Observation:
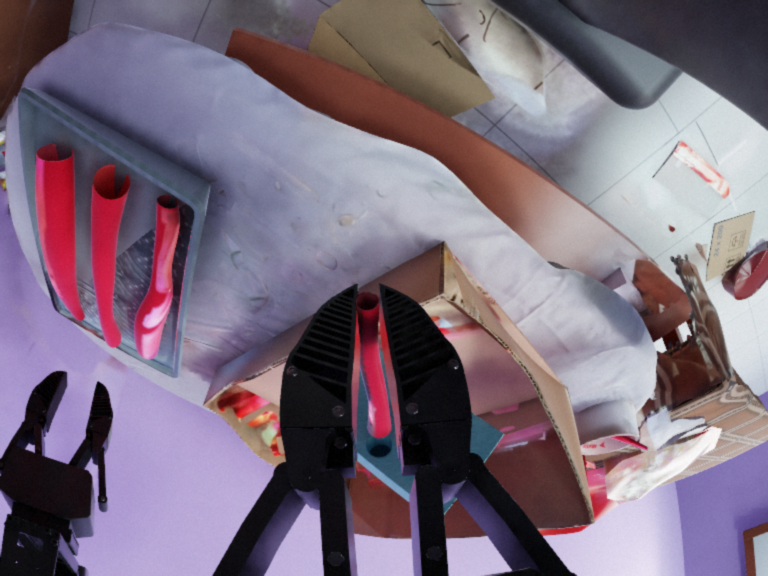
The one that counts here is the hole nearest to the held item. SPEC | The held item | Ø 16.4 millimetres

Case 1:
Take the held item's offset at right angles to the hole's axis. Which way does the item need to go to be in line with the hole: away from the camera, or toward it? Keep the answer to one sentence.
It needs to go toward the camera.
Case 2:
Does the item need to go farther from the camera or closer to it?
Closer to the camera, by 9 mm.
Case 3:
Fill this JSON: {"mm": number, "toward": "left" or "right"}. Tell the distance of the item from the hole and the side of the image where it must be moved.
{"mm": 2, "toward": "left"}
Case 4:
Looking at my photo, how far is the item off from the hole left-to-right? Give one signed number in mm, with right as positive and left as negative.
+2 mm
